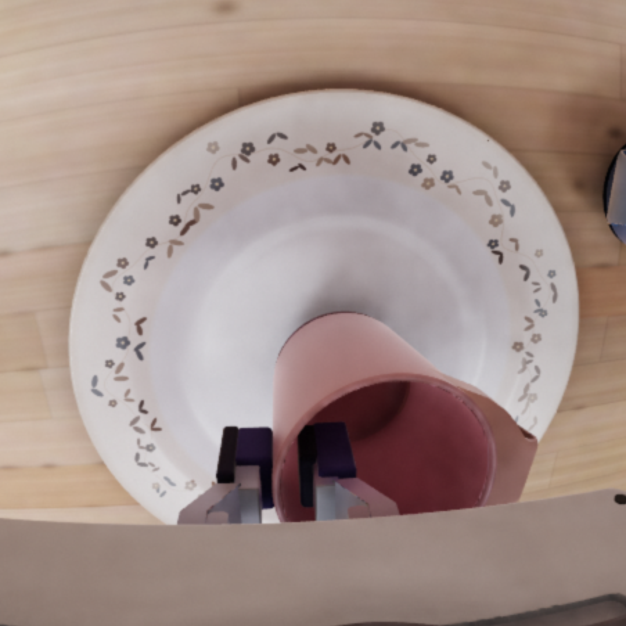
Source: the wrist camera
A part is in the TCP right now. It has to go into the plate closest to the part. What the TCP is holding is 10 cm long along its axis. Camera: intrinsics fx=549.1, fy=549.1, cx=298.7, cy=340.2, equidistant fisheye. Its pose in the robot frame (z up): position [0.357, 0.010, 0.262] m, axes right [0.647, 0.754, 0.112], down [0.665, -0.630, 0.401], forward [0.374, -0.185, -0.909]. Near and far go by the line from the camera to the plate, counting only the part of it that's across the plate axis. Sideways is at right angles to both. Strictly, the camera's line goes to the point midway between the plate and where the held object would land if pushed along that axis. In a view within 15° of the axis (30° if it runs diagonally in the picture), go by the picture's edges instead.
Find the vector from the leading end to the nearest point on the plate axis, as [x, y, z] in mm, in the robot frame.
[2.9, -0.4, 0.0]
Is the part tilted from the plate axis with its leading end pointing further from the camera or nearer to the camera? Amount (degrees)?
further, 8 degrees
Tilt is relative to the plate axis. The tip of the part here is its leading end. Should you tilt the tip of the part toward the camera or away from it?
toward
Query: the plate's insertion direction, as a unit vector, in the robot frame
[0.00, 0.00, -1.00]
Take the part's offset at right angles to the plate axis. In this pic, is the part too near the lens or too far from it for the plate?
Too near
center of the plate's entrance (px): (342,375)
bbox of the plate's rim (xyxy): [76, 100, 571, 560]
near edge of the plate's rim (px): (239,120)
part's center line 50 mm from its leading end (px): (361,420)
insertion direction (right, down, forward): [-0.11, -0.40, 0.91]
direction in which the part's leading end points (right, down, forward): [-0.08, -0.28, 0.96]
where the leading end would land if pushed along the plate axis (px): (339,371)
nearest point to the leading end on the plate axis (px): (344,381)
